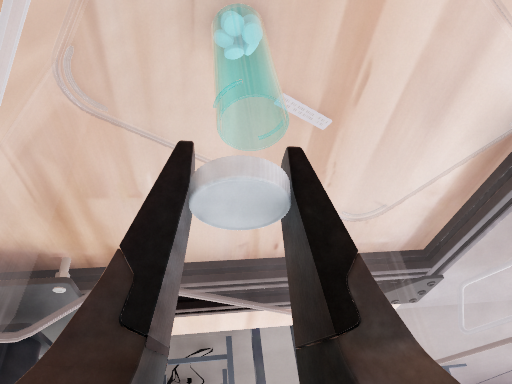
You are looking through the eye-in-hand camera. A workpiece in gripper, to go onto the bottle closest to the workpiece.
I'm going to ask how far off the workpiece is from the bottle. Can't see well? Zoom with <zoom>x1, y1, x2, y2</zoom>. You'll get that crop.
<zoom>120, 30, 330, 240</zoom>
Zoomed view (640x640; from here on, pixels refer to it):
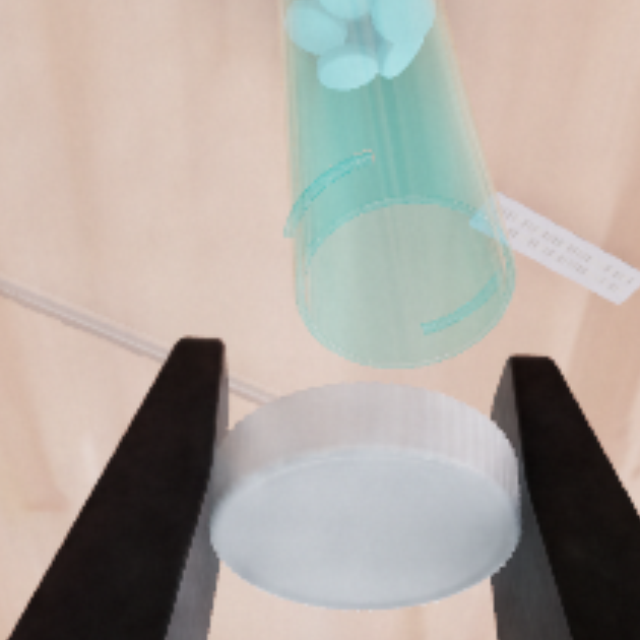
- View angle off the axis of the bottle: 41°
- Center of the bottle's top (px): [406, 290]
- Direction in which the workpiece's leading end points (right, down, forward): [-0.03, -0.83, 0.56]

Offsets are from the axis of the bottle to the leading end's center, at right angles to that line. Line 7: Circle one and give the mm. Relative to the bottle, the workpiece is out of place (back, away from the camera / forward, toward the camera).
Forward, toward the camera, 1.0 mm

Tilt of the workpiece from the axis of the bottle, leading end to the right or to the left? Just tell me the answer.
Right

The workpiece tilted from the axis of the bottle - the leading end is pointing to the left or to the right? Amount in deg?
Right, 5°

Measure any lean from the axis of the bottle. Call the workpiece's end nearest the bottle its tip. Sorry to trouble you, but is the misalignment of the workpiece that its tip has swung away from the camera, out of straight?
No
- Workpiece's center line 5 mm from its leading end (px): [366, 524]
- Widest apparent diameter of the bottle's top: 225 px
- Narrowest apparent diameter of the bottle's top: 173 px
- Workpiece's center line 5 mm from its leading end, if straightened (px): [370, 521]
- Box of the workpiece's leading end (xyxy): [212, 379, 516, 552]
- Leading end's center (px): [365, 476]
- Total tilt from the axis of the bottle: 7°
